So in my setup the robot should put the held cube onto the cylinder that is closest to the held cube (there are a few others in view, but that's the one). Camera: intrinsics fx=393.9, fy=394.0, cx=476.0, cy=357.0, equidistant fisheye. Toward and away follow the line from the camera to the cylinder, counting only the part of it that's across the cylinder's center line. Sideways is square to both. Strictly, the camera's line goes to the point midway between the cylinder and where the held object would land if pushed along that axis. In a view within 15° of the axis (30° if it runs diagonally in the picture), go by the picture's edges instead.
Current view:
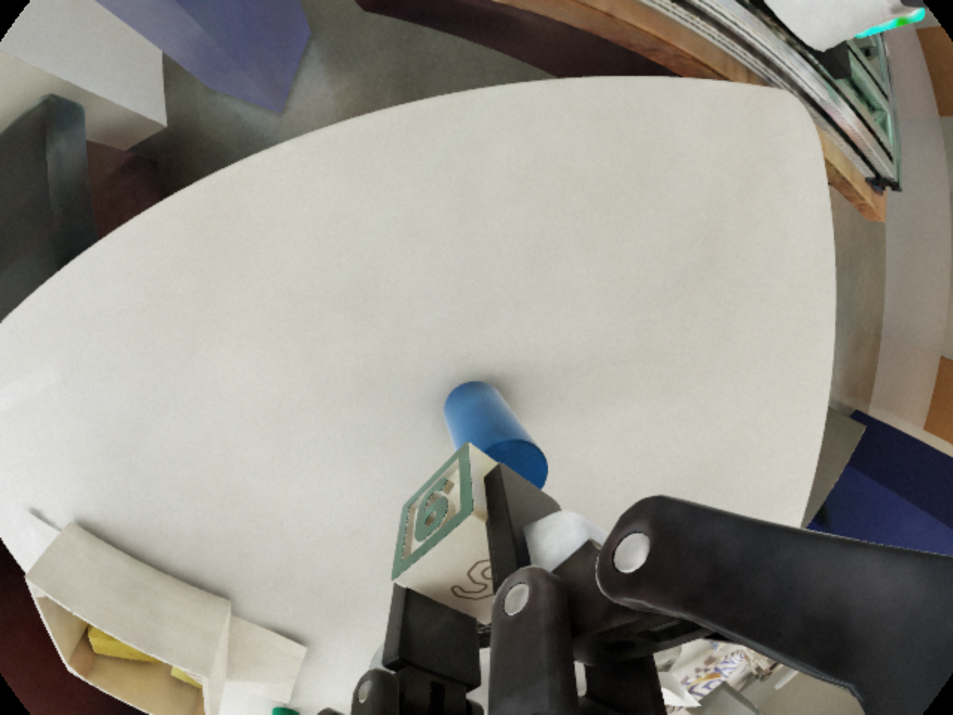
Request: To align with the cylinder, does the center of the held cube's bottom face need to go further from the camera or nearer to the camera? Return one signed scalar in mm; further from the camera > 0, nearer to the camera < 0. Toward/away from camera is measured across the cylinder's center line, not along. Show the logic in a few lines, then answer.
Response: Leading end at (473, 501), cylinder at (508, 478)
Gap along the axis ≈ 14.7 mm
Pushed straight on, it lands at (464, 475)
Its miss has a component of 20.8 px nearer to the camera
Scale that way ≈ 2.44 px/mm
Offset = 20.8 / 2.44 = 8.5 mm
Answer: 8.5
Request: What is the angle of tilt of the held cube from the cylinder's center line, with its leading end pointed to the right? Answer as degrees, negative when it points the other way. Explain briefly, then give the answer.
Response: Leading end at (473, 501)
30 mm back along its center line: (481, 578)
If it were straight, that would be at (500, 574)
The difference has a component of 18.6 px to the left
At about 4.31 px/mm, that's 18.6 / 4.31 = 4.3 mm
Its back end leans asin(4.3 / 30) = 8° that way, so its leading end points to the right
Answer: 8
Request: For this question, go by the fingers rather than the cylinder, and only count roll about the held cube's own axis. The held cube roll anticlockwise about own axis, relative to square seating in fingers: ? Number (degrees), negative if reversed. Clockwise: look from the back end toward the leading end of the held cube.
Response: -1
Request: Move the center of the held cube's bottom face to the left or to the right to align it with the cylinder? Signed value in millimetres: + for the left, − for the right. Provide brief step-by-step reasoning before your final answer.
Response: Leading end at (473, 501), cylinder at (508, 478)
Gap along the axis ≈ 14.7 mm
Pushed straight on, it lands at (464, 475)
Its miss has a component of 39.6 px to the left
Scale that way ≈ 3.04 px/mm
Offset = 39.6 / 3.04 = 13.0 mm
Answer: -13.0
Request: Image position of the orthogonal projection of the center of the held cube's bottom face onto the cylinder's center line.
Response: (522, 503)
